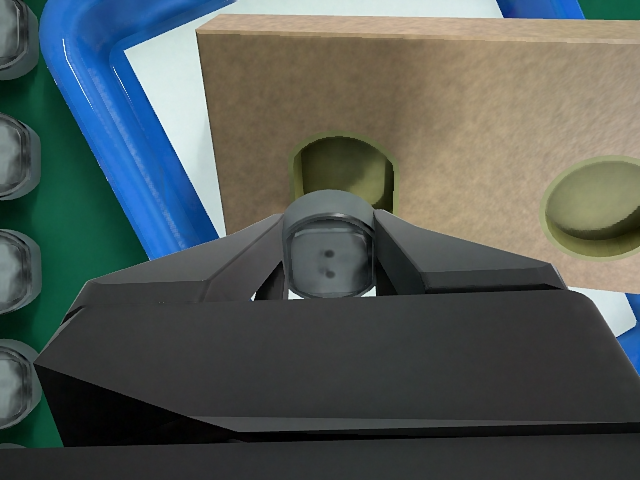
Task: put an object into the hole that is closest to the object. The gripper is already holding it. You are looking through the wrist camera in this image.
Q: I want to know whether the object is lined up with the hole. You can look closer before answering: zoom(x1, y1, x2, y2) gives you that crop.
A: zoom(210, 60, 480, 330)
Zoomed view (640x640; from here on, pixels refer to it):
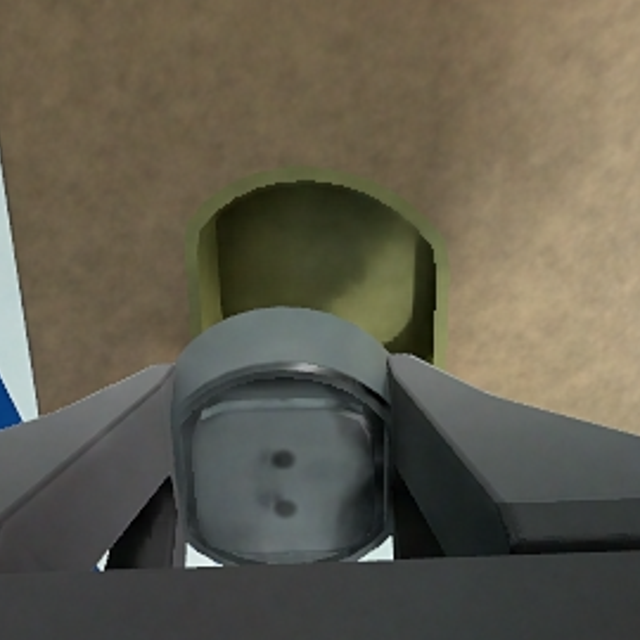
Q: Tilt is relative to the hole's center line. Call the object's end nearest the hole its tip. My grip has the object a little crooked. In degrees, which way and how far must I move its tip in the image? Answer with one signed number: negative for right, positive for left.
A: -12°
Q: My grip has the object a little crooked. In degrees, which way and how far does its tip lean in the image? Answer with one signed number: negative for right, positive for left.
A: 12°
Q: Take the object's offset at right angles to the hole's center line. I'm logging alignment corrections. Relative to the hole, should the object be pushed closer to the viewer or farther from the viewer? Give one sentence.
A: It should be pushed closer to the viewer.
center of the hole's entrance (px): (315, 307)
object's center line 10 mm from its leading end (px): (284, 463)
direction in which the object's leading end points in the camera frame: [0.02, -0.56, 0.83]
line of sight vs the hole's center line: 31°
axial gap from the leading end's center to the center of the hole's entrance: 15.3 mm
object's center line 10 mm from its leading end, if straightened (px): (263, 461)
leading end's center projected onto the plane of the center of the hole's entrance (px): (313, 343)
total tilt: 13°
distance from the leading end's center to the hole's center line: 5.0 mm
